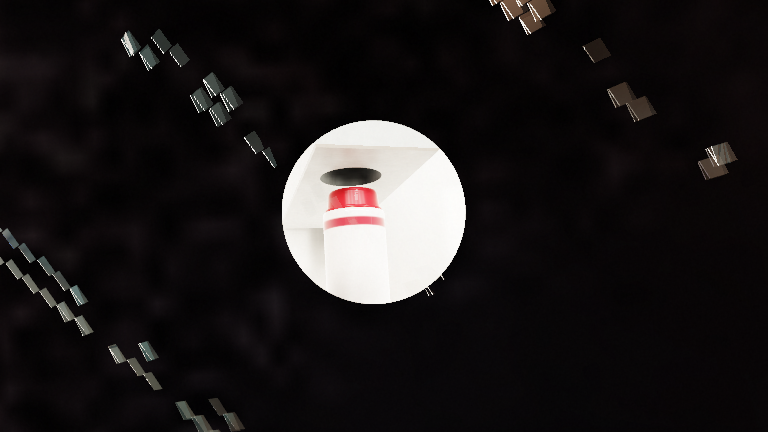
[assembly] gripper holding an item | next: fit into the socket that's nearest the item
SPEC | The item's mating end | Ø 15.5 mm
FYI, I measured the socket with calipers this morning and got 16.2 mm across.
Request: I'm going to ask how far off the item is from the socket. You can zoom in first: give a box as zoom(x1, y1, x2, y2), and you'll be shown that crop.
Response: zoom(280, 90, 460, 270)
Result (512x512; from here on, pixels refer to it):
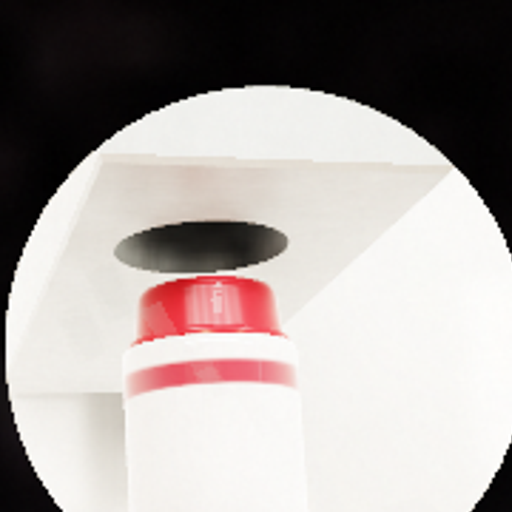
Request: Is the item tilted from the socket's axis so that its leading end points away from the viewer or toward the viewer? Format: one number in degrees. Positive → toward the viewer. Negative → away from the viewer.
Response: 1
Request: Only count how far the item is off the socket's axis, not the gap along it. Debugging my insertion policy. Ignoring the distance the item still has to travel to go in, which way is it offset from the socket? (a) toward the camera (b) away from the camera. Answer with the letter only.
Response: a
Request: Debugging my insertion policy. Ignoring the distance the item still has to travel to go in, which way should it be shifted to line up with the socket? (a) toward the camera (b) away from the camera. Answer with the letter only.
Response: b
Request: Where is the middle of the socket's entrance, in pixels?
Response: [201, 248]
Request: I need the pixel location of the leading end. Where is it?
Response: [206, 290]
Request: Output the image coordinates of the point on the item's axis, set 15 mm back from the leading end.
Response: [216, 456]
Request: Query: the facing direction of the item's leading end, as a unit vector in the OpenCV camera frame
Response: [-0.07, -0.98, 0.20]
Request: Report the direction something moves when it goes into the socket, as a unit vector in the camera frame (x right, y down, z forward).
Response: [-0.08, -0.97, 0.22]
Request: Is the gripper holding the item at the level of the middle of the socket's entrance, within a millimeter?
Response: No
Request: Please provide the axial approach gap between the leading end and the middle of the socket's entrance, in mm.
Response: 5.0 mm
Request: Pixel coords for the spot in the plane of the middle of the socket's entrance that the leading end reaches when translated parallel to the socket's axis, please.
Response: [203, 237]
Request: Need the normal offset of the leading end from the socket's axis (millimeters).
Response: 3.4 mm
